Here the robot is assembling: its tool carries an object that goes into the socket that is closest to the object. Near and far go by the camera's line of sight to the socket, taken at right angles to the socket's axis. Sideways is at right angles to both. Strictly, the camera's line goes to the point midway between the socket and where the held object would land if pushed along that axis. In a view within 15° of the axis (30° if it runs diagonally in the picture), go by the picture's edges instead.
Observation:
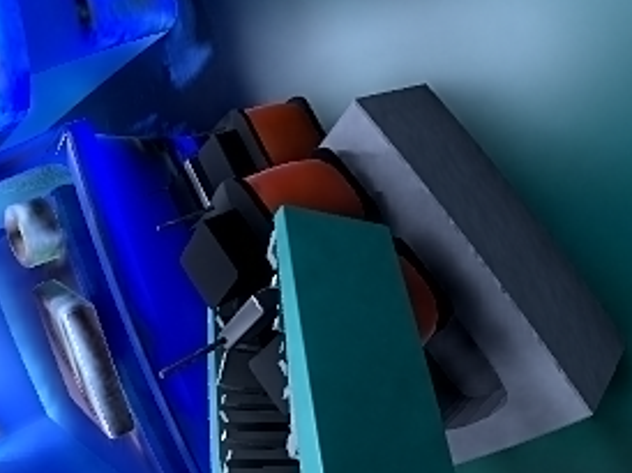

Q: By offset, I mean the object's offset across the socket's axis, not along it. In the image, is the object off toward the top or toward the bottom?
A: Top
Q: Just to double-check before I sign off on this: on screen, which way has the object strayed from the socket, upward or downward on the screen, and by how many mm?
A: Upward, 25.9 mm
